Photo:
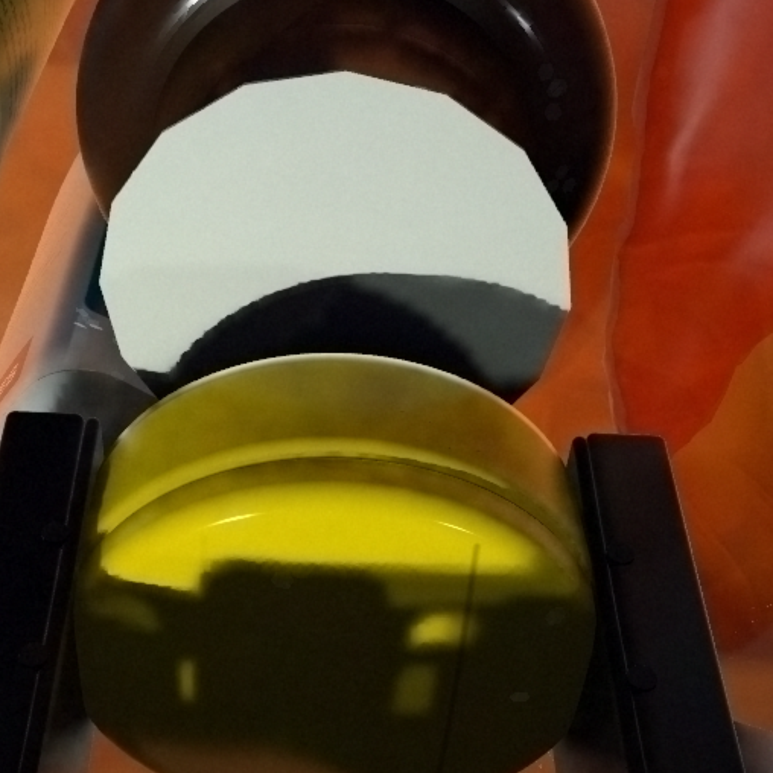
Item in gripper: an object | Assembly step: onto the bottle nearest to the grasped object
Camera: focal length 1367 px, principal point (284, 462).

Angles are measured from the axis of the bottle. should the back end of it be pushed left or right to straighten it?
left

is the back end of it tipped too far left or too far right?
right

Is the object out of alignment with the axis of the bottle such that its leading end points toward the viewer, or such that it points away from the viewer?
Toward

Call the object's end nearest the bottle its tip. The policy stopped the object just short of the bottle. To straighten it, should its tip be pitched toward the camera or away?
Its tip should be pitched away from the camera.

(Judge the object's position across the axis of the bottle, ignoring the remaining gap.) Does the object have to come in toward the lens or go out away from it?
in

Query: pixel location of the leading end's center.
(331, 538)

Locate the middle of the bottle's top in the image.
(333, 295)

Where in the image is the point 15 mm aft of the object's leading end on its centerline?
(330, 689)

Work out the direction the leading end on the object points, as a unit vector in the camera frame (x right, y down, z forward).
[0.03, -0.71, 0.71]

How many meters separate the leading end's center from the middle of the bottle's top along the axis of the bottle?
0.0090 m

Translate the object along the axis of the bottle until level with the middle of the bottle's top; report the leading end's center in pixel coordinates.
(335, 467)
